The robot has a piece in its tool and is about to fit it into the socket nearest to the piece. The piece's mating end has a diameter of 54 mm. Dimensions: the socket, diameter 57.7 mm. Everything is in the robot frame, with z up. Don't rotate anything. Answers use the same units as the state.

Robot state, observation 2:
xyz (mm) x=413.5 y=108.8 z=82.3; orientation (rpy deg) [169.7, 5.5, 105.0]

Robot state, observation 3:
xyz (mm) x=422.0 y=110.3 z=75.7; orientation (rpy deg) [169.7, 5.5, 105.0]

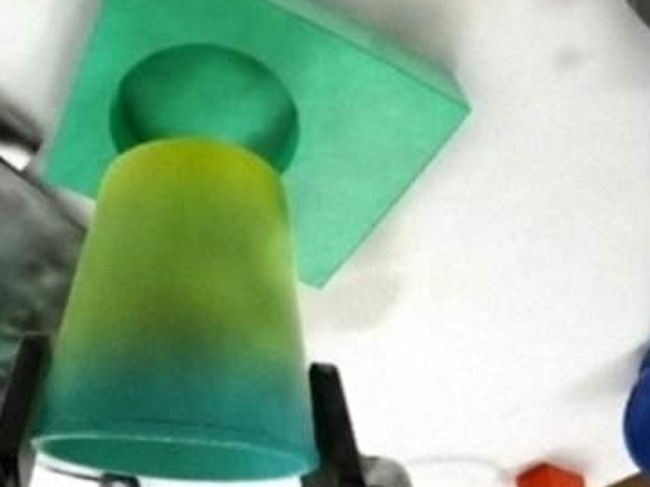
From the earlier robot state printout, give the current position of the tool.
x=422.0 y=110.3 z=75.7
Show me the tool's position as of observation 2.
x=413.5 y=108.8 z=82.3
